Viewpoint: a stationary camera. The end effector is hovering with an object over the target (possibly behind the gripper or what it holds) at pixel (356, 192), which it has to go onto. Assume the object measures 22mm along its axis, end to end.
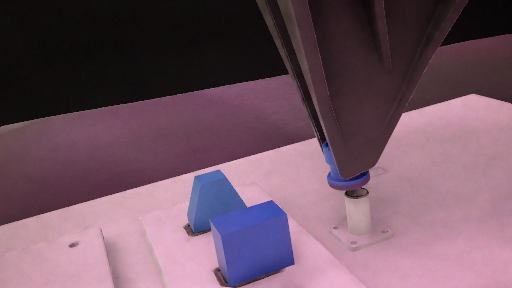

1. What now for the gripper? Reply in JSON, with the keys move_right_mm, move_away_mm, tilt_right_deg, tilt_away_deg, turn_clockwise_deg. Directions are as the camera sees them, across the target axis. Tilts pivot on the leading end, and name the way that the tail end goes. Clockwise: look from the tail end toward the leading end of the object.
{"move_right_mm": 2.1, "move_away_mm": 0.9, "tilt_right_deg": 4, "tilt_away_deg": 1, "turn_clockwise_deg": 0}
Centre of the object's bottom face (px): (349, 181)
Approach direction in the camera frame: [0.15, 0.93, 0.34]
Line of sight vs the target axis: 64°
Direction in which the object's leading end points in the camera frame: [0.22, 0.91, 0.34]
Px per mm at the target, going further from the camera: 1.3
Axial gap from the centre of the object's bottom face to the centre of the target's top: 5 mm
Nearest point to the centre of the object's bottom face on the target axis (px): (355, 179)
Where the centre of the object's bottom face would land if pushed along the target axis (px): (350, 193)
